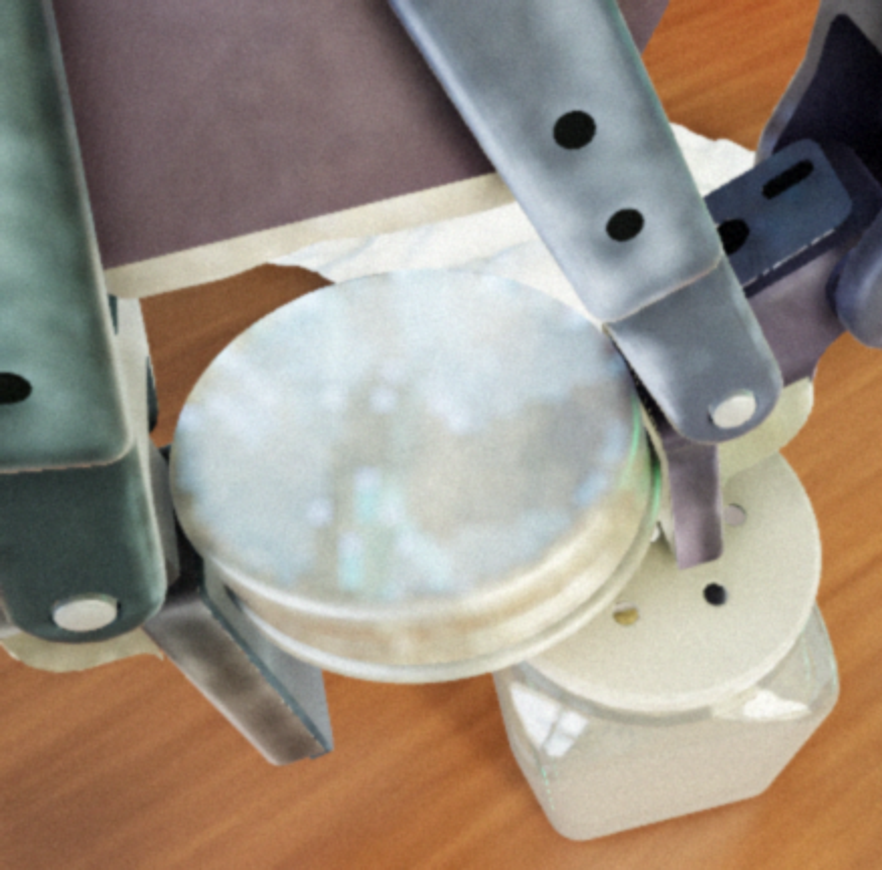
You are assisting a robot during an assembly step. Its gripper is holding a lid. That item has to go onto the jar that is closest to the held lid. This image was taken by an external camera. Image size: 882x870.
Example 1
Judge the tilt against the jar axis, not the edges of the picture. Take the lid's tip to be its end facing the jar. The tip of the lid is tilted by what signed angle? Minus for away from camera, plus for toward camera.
+12.3°
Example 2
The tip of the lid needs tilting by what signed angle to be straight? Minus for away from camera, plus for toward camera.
-12.3°
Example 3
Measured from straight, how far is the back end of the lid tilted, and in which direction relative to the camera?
12.3°, away from the camera
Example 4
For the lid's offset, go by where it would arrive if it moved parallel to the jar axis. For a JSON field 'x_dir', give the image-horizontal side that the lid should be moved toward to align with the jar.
right
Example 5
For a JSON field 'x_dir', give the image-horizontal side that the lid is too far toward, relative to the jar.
left
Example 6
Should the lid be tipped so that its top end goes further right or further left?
right
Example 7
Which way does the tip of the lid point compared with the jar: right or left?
Right
